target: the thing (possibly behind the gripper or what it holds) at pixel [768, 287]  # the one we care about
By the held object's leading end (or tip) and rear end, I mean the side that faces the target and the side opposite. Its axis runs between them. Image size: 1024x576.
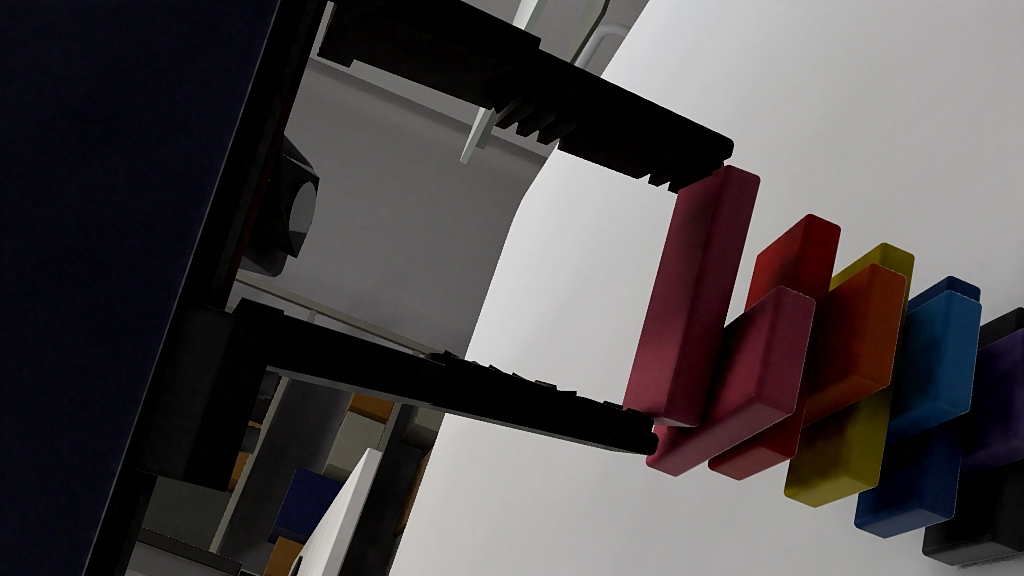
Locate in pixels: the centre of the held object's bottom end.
[706, 304]
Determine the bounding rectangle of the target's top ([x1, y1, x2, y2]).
[729, 208, 809, 363]
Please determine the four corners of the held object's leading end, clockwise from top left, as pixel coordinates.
[712, 197], [764, 175], [700, 428], [652, 426]
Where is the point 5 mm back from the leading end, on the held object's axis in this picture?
[680, 295]
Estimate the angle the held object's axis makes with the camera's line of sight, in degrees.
67 deg
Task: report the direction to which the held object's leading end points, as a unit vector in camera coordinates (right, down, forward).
[0.92, 0.31, 0.22]
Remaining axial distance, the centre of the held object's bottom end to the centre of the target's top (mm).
10 mm
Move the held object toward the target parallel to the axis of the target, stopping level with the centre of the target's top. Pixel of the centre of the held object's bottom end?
[758, 325]
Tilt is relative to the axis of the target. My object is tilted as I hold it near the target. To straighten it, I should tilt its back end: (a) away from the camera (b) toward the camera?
a
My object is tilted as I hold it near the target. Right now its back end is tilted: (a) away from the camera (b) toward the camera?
b
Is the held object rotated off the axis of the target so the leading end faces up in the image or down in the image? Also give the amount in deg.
up, 3 deg
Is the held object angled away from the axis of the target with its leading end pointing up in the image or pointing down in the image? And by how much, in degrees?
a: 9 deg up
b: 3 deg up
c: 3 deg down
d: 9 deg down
b
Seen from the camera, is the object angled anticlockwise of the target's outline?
No
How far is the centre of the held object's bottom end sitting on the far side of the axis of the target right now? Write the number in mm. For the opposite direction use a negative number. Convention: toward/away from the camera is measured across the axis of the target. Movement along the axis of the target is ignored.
-3
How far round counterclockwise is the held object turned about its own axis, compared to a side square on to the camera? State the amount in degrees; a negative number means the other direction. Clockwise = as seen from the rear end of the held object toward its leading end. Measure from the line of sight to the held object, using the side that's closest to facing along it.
+13
